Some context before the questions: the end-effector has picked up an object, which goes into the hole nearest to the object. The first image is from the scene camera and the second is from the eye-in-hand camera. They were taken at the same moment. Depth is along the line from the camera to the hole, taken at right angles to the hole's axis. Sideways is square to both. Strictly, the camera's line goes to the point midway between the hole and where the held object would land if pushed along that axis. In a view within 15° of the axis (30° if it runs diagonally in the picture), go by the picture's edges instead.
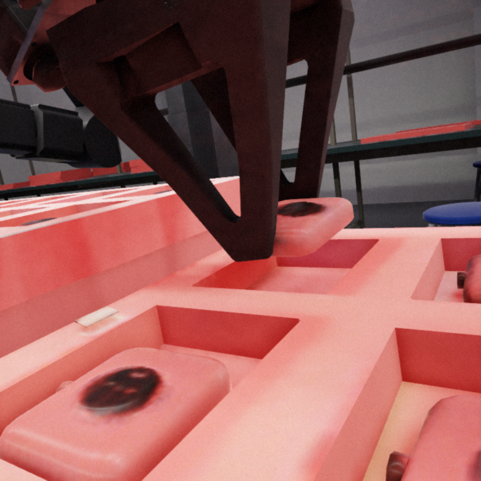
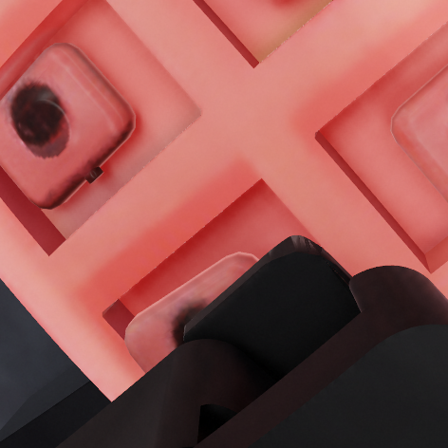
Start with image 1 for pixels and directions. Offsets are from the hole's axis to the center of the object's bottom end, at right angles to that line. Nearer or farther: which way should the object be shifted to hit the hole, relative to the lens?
Nearer
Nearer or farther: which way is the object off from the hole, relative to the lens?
Farther
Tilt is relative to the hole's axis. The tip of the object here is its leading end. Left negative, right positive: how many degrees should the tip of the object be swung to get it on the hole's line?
-3°
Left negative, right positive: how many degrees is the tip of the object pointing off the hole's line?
3°
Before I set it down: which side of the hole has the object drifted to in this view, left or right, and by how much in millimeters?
Right, 1.2 millimeters
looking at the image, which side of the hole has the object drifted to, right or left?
right
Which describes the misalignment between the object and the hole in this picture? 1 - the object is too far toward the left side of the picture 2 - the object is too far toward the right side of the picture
2
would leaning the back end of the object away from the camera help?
yes
